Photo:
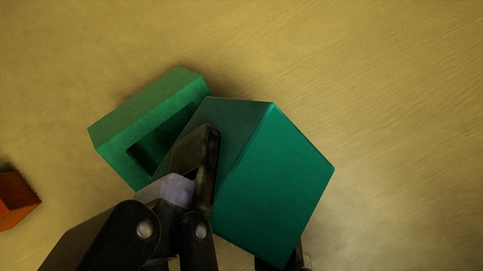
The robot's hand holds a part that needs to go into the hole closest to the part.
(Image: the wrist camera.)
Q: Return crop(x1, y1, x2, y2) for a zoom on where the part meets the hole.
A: crop(70, 0, 340, 270)
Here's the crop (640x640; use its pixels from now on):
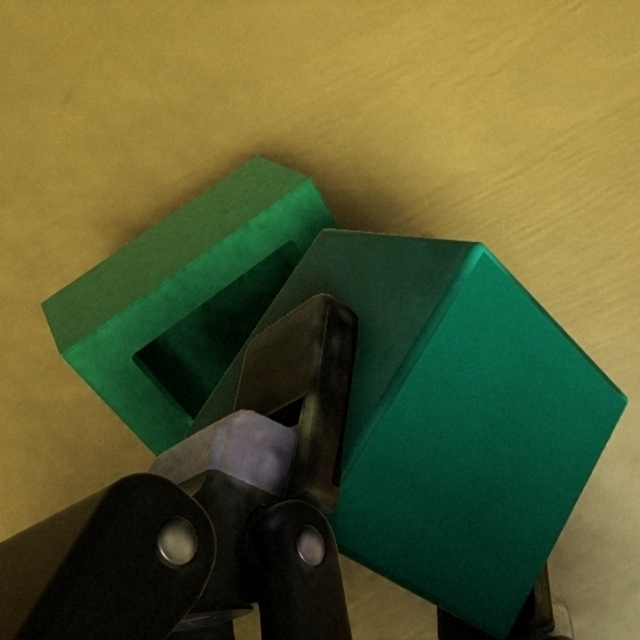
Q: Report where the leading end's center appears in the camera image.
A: (340, 390)
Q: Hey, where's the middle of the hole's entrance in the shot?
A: (264, 365)
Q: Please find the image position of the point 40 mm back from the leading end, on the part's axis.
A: (459, 441)
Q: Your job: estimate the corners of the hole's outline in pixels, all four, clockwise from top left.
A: (129, 356), (292, 238), (375, 372), (239, 482)
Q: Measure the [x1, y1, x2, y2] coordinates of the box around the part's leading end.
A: [178, 225, 465, 538]
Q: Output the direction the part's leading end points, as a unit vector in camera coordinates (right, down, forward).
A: [-0.59, -0.15, 0.79]
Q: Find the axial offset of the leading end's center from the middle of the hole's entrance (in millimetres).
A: 52 mm
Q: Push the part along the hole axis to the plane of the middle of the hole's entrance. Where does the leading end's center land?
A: (256, 314)
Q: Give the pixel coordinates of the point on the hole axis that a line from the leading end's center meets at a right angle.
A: (347, 450)
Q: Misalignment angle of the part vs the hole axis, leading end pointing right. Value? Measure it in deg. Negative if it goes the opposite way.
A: -6
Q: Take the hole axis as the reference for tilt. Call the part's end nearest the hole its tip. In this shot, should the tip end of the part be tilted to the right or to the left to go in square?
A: It should be tilted to the right.
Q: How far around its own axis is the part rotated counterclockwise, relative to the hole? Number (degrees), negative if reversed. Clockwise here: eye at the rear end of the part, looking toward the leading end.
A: 16
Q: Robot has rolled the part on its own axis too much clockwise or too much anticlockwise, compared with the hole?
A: anticlockwise
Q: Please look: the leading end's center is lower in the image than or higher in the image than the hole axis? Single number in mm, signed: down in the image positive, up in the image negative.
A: -16
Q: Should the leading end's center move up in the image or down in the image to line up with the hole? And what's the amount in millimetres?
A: Down, 16 mm
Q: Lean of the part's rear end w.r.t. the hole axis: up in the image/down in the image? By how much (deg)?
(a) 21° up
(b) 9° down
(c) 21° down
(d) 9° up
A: d
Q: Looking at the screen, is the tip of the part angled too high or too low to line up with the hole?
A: Too low
